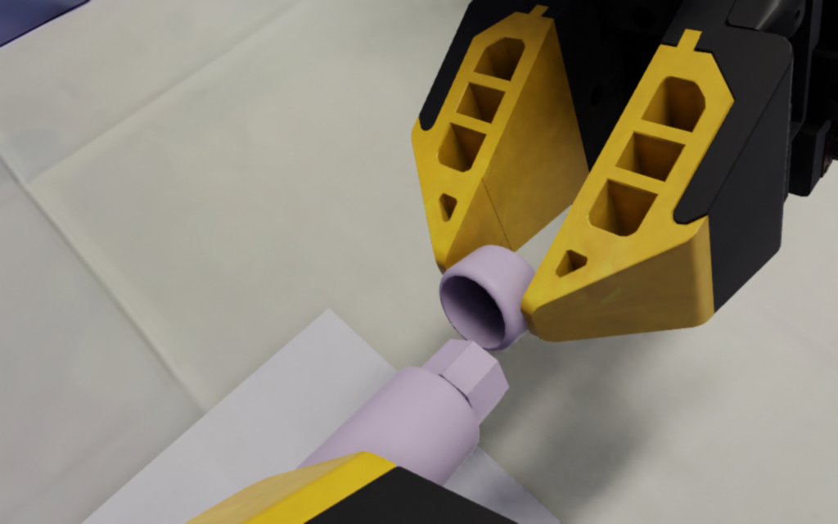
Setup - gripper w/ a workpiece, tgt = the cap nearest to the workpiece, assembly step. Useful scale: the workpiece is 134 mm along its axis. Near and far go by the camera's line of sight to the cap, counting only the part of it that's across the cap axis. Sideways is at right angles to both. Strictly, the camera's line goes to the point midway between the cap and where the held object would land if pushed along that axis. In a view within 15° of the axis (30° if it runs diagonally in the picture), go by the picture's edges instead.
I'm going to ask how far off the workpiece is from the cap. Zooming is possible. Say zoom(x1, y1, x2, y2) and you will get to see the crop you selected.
zoom(290, 200, 600, 510)
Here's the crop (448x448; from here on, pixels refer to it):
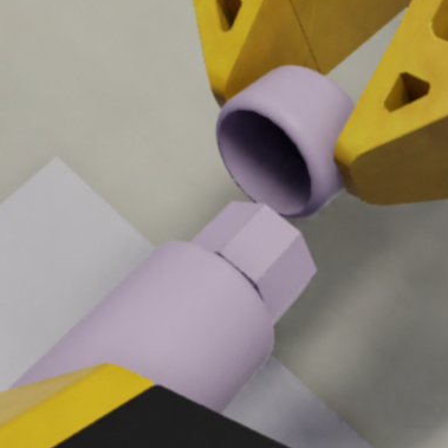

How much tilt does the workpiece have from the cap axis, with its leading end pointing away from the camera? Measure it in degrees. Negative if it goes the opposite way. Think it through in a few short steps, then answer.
If it were straight, the workpiece would be seen about 58° from end-on
It's seen about 55° from end-on
Its tail end leans 58 - 55 = 3° towards the camera, so its leading end points away from the camera
Answer: 3

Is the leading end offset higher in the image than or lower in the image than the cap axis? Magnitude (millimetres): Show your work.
Leading end at (267, 246), cap at (263, 162)
Gap along the axis ≈ 7.9 mm
Pushed straight in, it lands at (301, 217)
Its miss has a component of 66.4 px down in the image
Scale that way ≈ 6.7 px/mm
Offset = 66.4 / 6.7 = 9.9 mm
Answer: lower, 9.9 mm

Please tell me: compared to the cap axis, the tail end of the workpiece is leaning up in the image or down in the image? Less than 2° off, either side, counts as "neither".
down

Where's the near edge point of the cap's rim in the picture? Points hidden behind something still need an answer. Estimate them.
(291, 138)

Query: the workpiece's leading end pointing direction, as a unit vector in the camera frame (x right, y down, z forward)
[0.61, -0.51, 0.61]

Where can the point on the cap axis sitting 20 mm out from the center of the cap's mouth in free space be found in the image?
(170, 234)

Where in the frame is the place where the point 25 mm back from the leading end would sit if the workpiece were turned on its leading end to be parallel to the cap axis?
(144, 349)

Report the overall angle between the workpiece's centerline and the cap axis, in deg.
6°
